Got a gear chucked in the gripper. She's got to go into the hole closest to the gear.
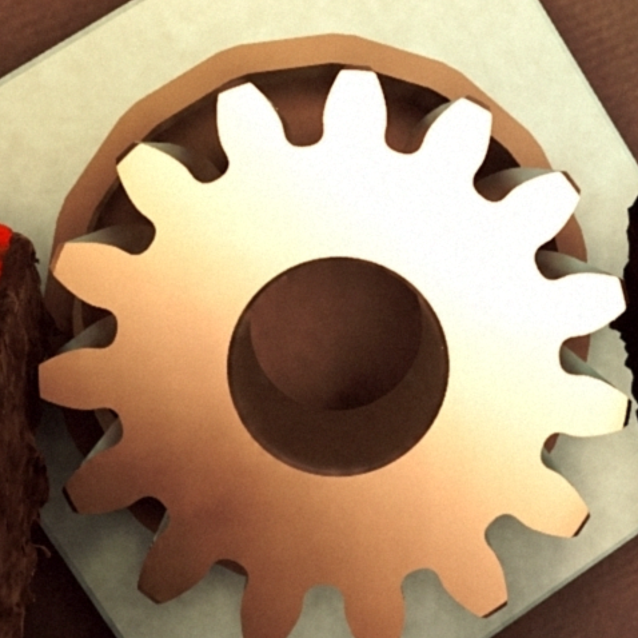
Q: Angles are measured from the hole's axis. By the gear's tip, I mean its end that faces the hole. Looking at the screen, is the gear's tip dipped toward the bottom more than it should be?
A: No

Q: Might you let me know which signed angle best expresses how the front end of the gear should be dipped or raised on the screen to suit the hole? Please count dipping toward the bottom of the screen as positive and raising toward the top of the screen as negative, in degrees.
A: +3°

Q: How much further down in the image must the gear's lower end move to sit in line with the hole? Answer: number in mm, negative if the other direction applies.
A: -1.0

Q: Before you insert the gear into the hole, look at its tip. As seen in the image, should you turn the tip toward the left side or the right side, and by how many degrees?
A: The left side, 6 degrees

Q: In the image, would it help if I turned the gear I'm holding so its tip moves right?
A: No
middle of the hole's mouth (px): (326, 309)
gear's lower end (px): (336, 324)
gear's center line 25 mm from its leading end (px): (338, 366)
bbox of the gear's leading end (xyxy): [92, 81, 574, 560]
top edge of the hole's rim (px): (326, 62)
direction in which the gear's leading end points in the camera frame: [-0.08, -0.06, 1.00]
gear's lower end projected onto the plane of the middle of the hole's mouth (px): (328, 319)
